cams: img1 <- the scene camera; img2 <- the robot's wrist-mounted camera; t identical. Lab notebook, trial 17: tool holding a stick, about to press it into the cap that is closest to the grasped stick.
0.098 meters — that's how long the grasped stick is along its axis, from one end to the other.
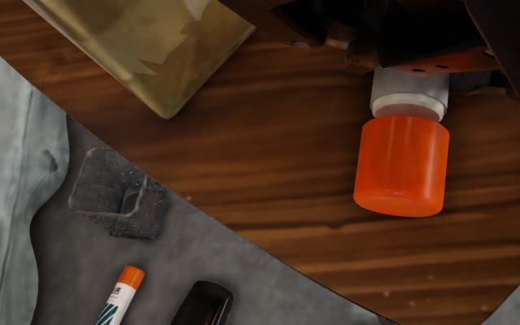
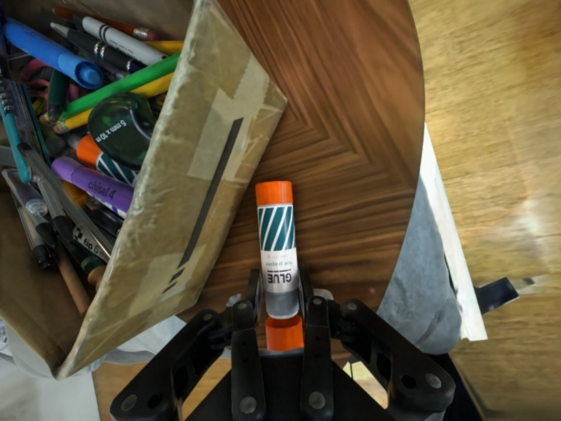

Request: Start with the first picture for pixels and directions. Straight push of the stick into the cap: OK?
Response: Yes. It's lined up and straight, so slide it straight in.

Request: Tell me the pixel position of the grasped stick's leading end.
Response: (406, 117)

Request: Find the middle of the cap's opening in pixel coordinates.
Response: (404, 132)

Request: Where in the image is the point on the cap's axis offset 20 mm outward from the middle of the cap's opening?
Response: (410, 76)

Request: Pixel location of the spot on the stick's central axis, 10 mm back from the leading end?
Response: (409, 90)

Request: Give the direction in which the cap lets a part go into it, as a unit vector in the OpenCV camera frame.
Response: [-0.18, 0.94, -0.28]

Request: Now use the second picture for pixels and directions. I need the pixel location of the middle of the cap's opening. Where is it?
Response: (283, 320)

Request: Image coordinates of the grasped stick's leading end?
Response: (283, 313)

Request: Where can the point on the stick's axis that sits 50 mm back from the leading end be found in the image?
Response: (277, 246)

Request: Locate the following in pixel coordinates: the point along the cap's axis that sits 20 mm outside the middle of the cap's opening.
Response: (281, 293)

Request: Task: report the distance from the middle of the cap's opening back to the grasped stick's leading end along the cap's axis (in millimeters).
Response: 5.1 mm

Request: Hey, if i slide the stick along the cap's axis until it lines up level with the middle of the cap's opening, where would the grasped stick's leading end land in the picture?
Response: (283, 320)

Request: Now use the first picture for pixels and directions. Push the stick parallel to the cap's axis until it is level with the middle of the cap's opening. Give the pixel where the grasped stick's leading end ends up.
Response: (405, 132)

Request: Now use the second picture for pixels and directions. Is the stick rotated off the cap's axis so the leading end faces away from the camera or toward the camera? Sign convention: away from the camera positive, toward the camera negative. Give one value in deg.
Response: -1
